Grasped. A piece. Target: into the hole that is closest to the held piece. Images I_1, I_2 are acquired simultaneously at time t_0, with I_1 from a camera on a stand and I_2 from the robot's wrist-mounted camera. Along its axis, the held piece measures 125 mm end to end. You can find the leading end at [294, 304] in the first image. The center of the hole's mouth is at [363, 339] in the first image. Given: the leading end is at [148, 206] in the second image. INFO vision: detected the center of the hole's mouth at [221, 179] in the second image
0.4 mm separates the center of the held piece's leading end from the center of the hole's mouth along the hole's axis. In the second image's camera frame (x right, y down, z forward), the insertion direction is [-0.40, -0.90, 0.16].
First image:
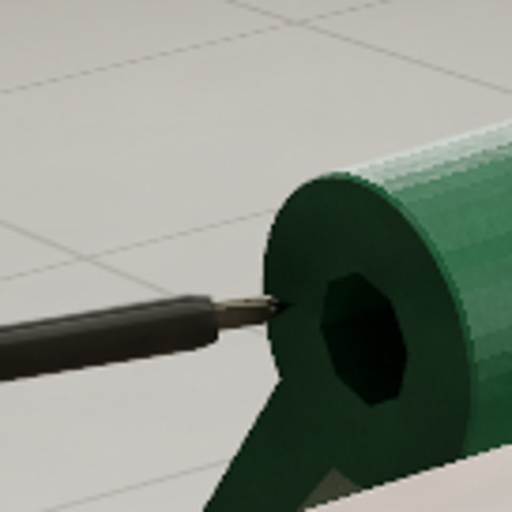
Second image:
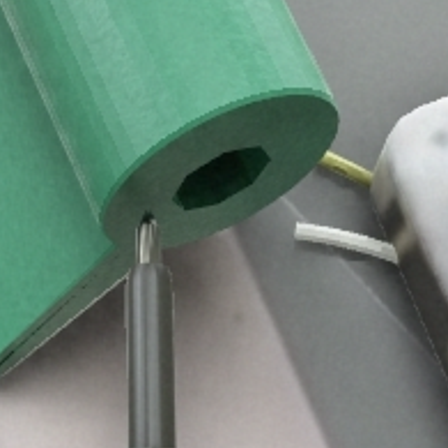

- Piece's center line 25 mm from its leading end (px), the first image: [35, 346]
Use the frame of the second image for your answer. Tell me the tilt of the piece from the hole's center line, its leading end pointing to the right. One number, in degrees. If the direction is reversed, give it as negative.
22
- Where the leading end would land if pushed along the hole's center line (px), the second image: [147, 203]
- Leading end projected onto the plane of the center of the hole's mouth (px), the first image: [297, 303]
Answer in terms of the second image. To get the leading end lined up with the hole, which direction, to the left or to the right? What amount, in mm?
Right, 9.2 mm
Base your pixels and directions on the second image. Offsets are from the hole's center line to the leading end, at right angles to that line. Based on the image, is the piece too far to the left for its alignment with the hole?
Yes
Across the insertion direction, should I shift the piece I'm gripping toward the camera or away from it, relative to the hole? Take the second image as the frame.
I should shift it away from the camera.
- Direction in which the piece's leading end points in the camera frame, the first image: [0.97, -0.16, 0.17]
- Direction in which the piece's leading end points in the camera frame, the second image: [-0.02, -0.98, 0.17]
